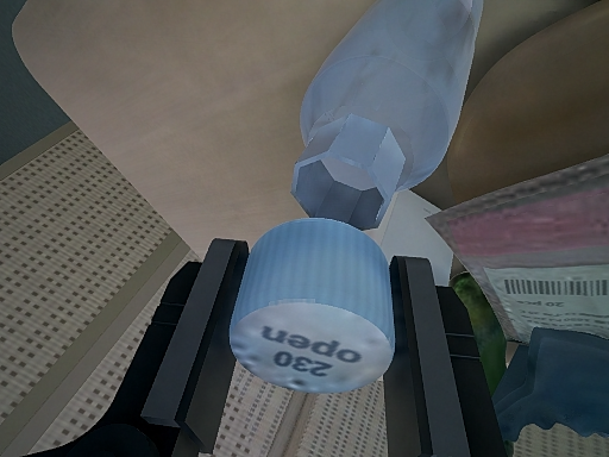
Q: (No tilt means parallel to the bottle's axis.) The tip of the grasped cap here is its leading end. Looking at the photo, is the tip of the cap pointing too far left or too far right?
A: It's pointing too far left.
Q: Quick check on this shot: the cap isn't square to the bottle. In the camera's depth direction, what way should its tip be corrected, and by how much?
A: Toward the camera, 14°
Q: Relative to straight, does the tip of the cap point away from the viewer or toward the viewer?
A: away
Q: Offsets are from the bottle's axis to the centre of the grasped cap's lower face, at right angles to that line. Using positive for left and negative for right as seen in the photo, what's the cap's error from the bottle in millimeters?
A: -4 mm
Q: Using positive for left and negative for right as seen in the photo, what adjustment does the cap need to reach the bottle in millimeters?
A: +4 mm
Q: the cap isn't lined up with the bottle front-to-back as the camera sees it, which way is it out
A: back, away from the camera
